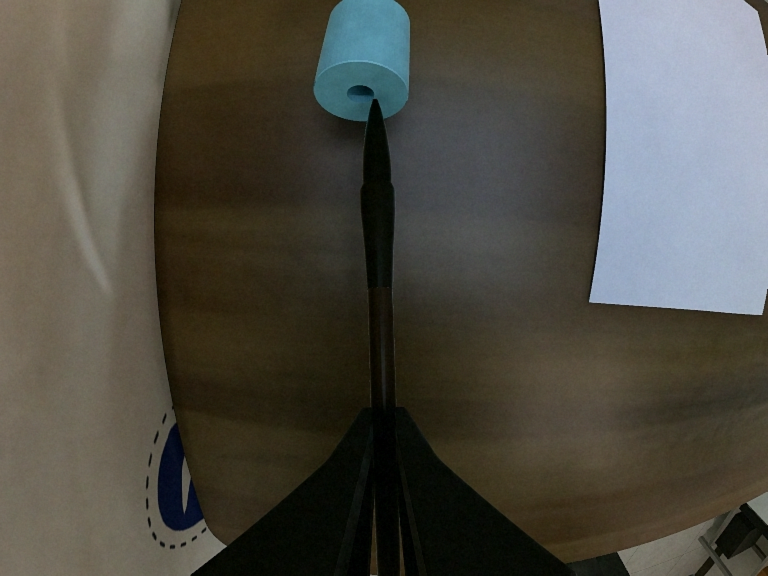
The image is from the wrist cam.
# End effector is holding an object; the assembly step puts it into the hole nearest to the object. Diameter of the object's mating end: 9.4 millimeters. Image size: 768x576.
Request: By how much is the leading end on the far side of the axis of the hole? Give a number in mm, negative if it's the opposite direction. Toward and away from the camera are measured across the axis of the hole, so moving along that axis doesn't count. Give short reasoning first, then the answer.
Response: Leading end at (375, 99), hole at (360, 94)
Gap along the axis ≈ 0.4 mm
Pushed straight in, it lands at (375, 98)
Its miss has a component of 2.8 px further from the camera
Scale that way ≈ 1.66 px/mm
Offset = 2.8 / 1.66 = 1.7 mm
Final answer: 1.7
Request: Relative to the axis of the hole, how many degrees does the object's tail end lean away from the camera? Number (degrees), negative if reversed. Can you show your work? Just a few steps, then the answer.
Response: Leading end at (375, 99)
50 mm back along its center line: (378, 219)
If it were straight, that would be at (365, 218)
The difference has a component of 0.7 px further from the camera
At about 1.14 px/mm, that's 0.7 / 1.14 = 0.6 mm
Its tail end leans asin(0.6 / 50) = 1° that way, so its leading end points nearer to the camera
Final answer: 1
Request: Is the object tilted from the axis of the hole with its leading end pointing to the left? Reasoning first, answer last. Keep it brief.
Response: Leading end at (375, 99)
50 mm back along its center line: (378, 219)
If it were straight, that would be at (365, 218)
The difference has a component of 12.7 px to the right
At about 3.09 px/mm, that's 12.7 / 3.09 = 4.1 mm
Its tail end leans asin(4.1 / 50) = 5° that way, so its leading end points to the left
Final answer: Yes
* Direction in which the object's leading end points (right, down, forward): [-0.03, -0.99, 0.17]
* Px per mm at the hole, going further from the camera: 1.7
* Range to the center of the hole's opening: 14.2 cm
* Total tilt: 5 degrees
